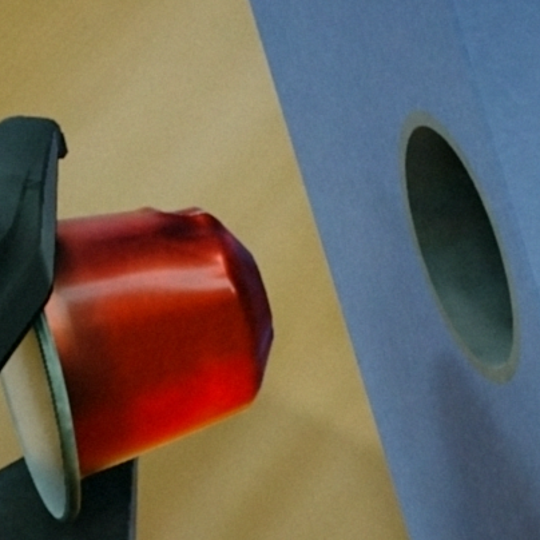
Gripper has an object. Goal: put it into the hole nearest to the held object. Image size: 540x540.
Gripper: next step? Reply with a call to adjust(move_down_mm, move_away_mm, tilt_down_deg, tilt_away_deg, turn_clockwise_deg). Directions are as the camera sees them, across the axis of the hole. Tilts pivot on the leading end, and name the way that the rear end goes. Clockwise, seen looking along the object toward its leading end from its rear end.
adjust(1.7, -12.3, 4, -5, 0)

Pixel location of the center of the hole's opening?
[458, 247]

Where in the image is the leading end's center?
[258, 297]

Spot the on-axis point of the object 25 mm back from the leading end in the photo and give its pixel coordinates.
[39, 354]

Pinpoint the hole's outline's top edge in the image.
[417, 126]

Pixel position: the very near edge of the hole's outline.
[495, 235]

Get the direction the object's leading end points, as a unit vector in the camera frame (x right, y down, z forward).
[0.95, -0.25, 0.17]

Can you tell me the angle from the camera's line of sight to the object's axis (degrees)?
79°

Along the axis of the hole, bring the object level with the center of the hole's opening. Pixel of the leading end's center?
[421, 243]

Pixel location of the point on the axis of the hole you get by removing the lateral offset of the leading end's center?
[292, 303]

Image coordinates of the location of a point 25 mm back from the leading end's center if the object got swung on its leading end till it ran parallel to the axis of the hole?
[47, 368]
